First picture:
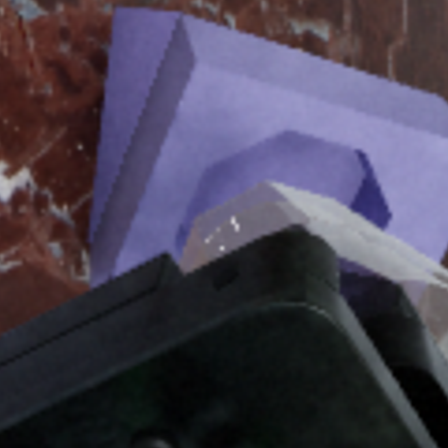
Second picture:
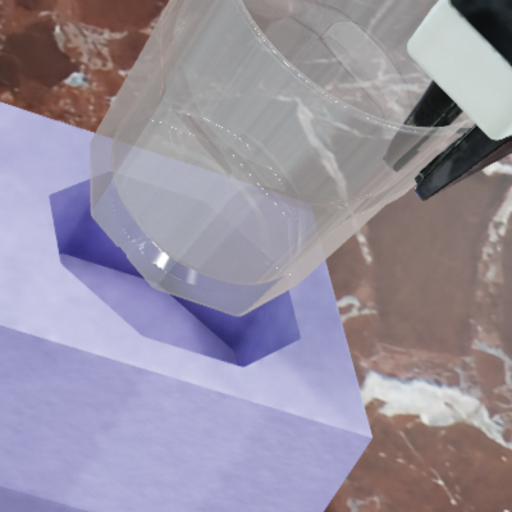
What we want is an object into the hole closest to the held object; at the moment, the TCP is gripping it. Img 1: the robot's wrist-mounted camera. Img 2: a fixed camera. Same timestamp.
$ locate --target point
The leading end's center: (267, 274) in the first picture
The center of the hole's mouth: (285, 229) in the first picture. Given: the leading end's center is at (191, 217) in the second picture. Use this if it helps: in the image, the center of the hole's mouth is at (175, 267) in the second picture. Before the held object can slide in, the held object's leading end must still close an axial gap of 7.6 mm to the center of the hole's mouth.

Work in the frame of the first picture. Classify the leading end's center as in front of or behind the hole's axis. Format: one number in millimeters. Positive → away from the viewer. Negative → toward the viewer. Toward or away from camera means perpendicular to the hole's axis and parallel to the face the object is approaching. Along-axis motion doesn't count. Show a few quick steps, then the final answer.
The first picture: leading end at (267, 274), hole at (285, 229)
The second picture: leading end at (191, 217), hole at (175, 267)
Let g be the gap along the axis, d the offset away from the first picture's camera, and s the offset to the right in the first picture
s ≈ -10.8 mm
In the first picture it looks 11.1 mm out along the axis: 0.59 g + 0.81 d + 0.03 s = 11.1
In the second picture it looks 13.3 mm out along the axis: 0.86 g + 0.22 d - 0.46 s = 13.3
Solving: g = 7.5 mm, d = 8.7 mm
Final answer: 8.7

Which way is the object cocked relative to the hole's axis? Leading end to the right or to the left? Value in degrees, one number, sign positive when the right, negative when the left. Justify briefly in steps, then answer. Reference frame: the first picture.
Leading end at (267, 274)
10 mm back along its center line: (275, 287)
If it were straight, that would be at (273, 293)
The difference has a component of 3.9 px to the right
At about 3.15 px/mm, that's 3.9 / 3.15 = 1.2 mm
Its tail end leans asin(1.2 / 10) = 7° that way, so its leading end points to the left
Final answer: -7

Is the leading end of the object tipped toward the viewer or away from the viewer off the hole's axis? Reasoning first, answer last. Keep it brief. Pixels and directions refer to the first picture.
If it were straight, the object would be seen about 39° from end-on
It's seen about 29° from end-on
Its tail end leans 39 - 29 = 10° toward the viewer, so its leading end points away from the viewer
Final answer: Away
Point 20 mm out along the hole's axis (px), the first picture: (300, 265)
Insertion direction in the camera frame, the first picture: [-0.22, -0.35, 0.91]
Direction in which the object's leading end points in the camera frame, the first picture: [-0.28, -0.15, 0.95]
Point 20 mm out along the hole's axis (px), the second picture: (209, 209)
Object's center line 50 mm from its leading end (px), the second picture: (285, 99)
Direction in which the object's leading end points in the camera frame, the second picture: [-0.47, 0.57, 0.67]
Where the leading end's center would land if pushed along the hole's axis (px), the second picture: (178, 238)
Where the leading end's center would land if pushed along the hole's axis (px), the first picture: (263, 260)
